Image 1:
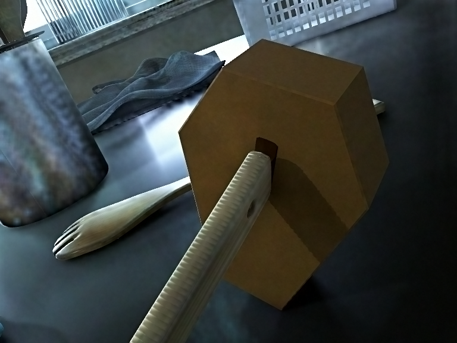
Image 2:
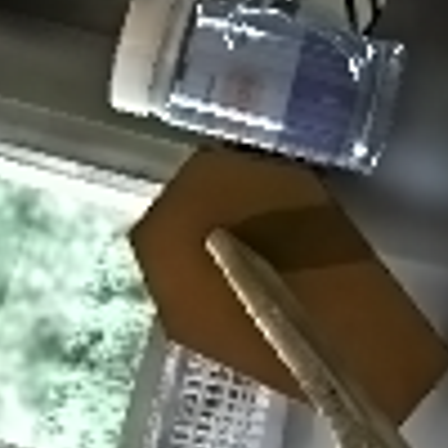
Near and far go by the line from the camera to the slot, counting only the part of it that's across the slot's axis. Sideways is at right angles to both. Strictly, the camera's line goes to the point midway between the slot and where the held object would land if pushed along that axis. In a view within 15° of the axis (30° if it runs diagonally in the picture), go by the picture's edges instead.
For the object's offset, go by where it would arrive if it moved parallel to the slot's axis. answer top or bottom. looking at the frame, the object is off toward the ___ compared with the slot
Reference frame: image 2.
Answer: top
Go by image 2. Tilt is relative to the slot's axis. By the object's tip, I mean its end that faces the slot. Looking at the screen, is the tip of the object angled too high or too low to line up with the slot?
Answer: Too high
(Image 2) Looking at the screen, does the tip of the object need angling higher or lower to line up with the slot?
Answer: Lower
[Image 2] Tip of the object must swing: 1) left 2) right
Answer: 2
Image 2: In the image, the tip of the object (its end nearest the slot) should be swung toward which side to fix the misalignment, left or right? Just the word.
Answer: right
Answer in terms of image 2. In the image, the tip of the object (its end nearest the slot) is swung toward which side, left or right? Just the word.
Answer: left
